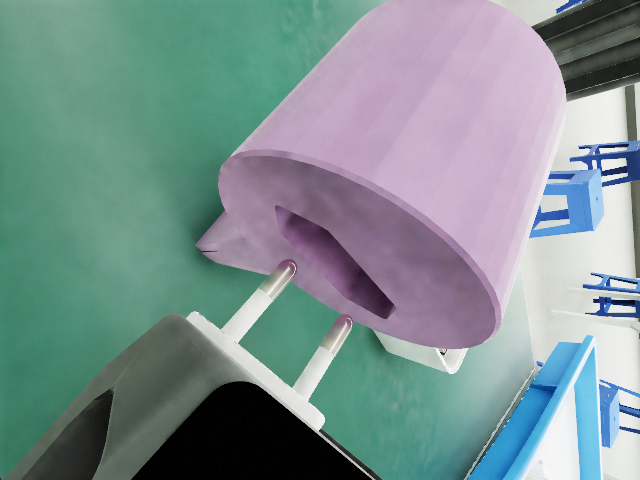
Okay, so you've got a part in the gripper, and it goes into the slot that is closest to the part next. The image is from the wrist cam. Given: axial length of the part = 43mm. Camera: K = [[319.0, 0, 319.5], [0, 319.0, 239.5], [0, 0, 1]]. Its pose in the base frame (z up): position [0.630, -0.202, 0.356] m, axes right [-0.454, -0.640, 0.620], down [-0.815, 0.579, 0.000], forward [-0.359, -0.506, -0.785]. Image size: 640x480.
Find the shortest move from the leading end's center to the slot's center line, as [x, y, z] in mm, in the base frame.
[4.5, 1.2, 7.2]

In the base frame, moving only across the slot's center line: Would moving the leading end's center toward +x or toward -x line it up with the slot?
+x

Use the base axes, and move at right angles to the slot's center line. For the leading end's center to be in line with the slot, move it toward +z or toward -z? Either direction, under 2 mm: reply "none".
+z

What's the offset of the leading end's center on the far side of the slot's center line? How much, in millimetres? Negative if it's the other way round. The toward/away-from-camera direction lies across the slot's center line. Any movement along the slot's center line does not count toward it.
+8.5

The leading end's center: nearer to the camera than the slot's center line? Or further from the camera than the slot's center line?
Further

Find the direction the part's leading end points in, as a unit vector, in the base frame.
[0.17, -0.99, 0.03]

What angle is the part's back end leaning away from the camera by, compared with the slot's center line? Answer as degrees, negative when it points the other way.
-2

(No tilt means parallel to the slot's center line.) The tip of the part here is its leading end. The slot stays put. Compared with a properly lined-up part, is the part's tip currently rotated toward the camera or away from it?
The tip is rotated 2° away from the camera.
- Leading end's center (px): (322, 289)
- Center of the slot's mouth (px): (337, 269)
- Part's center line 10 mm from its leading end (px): (294, 328)
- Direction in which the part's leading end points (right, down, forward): [0.57, -0.71, 0.42]
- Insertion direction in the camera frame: [0.51, -0.76, 0.40]
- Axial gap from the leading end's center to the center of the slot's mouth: 2.4 mm
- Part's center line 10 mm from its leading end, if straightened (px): (297, 330)
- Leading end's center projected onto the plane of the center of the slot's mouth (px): (328, 280)
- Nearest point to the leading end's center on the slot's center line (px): (331, 280)
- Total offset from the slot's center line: 8.6 mm
